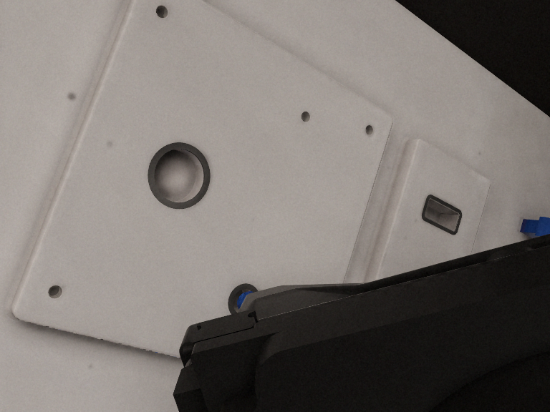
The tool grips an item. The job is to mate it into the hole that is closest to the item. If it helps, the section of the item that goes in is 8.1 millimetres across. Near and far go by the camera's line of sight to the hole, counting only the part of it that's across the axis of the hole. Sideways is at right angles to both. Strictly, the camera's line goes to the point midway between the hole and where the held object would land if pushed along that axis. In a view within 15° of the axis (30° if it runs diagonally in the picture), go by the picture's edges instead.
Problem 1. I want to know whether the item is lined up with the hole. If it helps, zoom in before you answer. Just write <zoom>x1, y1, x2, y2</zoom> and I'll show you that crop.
<zoom>210, 250, 310, 350</zoom>
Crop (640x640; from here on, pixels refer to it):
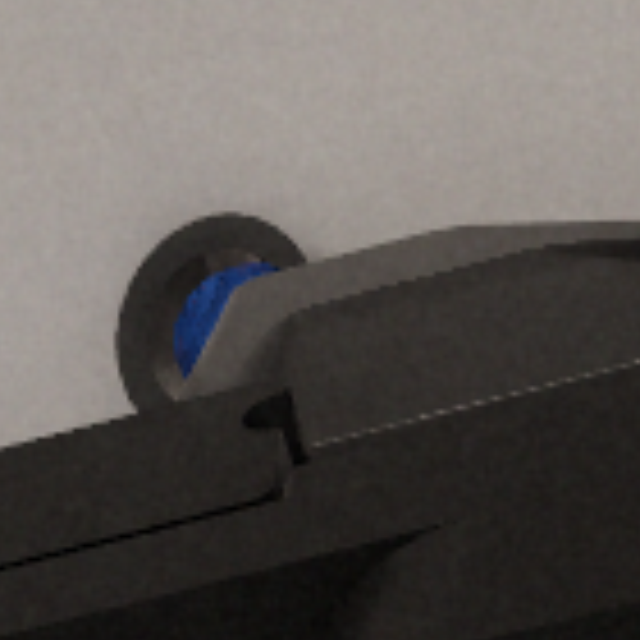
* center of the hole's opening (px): (220, 330)
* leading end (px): (248, 335)
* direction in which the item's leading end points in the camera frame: [-0.29, -0.07, 0.95]
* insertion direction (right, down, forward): [-0.53, -0.05, 0.85]
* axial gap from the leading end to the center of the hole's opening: 3.4 mm
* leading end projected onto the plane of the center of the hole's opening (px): (218, 323)
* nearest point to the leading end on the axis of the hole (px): (250, 342)
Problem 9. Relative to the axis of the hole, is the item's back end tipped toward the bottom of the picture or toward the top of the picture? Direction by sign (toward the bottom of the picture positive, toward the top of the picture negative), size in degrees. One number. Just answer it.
7
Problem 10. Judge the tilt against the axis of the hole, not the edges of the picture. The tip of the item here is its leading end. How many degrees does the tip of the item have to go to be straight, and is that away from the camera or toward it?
13°, toward the camera
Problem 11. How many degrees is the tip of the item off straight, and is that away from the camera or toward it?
13°, away from the camera
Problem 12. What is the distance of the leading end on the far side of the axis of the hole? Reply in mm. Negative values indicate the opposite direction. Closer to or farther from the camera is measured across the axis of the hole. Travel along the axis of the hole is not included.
-0.3
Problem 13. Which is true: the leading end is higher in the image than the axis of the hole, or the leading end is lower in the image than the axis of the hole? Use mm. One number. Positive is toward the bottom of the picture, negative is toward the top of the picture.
-0.3
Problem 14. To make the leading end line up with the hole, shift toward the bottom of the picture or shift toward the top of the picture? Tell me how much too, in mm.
down, 0.3 mm
